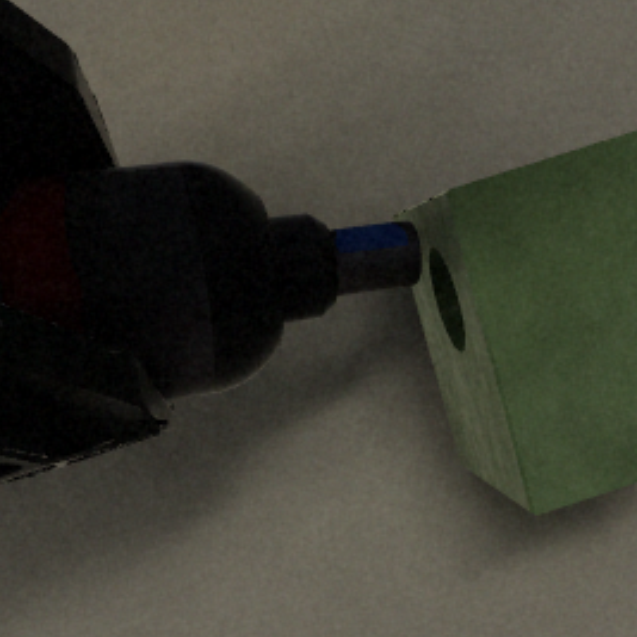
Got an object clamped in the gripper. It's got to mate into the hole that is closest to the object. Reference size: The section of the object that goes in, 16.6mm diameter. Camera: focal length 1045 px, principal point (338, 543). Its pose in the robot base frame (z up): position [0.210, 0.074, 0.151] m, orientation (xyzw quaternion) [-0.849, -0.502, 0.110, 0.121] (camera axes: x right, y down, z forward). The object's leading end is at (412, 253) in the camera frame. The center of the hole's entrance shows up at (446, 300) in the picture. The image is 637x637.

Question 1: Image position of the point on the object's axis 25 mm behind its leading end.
(262, 272)
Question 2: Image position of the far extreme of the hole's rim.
(436, 302)
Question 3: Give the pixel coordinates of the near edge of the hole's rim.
(458, 298)
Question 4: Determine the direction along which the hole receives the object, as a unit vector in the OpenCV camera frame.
[0.95, -0.31, 0.04]
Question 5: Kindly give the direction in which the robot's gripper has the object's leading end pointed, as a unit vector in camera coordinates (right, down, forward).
[0.96, -0.18, 0.20]
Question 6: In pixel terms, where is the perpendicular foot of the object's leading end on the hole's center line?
(428, 306)
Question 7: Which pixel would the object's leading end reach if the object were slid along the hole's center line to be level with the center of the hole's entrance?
(430, 247)
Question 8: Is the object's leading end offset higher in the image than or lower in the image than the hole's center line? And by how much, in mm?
8.9 mm higher
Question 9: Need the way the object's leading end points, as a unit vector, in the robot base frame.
[0.24, 0.95, -0.19]
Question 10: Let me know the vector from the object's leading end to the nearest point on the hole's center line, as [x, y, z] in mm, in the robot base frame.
[8.1, -1.5, -3.7]
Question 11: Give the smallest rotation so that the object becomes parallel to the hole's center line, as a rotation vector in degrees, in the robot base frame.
[11, -2, 4]
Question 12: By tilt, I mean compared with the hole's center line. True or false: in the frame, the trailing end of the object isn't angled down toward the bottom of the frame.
True
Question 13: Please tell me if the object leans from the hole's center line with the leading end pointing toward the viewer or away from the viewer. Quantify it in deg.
8 deg away
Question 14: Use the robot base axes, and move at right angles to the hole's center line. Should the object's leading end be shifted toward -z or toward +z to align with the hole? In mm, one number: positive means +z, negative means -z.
-3.7
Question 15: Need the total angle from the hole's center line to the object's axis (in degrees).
12
